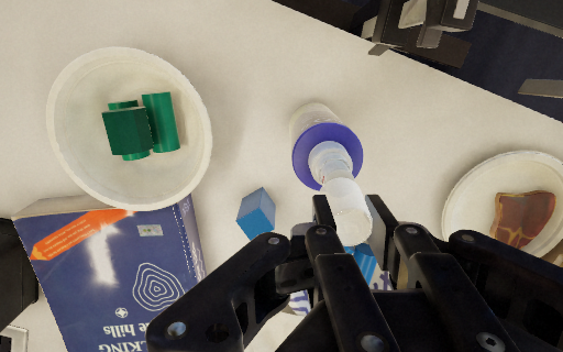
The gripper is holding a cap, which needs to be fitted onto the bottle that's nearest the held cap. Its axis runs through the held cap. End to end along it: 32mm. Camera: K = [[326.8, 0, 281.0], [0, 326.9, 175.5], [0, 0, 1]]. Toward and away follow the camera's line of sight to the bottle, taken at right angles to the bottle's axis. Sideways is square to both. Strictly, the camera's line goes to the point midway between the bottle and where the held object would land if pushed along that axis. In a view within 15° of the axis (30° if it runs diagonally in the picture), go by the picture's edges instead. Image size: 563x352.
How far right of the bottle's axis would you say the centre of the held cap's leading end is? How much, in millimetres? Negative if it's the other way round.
-3

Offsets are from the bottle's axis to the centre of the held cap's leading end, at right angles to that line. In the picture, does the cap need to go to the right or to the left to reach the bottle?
It needs to go to the right.

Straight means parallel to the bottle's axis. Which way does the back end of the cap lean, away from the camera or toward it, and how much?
Away from the camera, 4 degrees.

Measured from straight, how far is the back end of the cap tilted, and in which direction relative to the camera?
4°, away from the camera

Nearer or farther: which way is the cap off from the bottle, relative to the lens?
Farther

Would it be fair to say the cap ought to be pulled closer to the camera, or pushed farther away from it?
pulled

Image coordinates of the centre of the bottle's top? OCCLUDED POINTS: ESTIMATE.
[339, 183]

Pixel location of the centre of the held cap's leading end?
[339, 197]

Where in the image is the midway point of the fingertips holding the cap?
[344, 210]

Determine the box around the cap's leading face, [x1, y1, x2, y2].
[317, 177, 361, 216]

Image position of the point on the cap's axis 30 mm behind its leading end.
[350, 226]

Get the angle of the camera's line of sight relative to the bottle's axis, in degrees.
22°

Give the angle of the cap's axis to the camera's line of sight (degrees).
29°

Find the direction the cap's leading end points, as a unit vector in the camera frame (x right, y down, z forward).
[0.00, -0.40, 0.92]

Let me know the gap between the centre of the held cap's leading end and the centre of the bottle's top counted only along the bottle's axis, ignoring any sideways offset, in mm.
2 mm

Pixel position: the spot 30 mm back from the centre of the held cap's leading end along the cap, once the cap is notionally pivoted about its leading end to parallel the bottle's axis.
[349, 221]

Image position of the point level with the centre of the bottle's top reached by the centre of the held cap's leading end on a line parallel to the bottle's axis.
[339, 196]
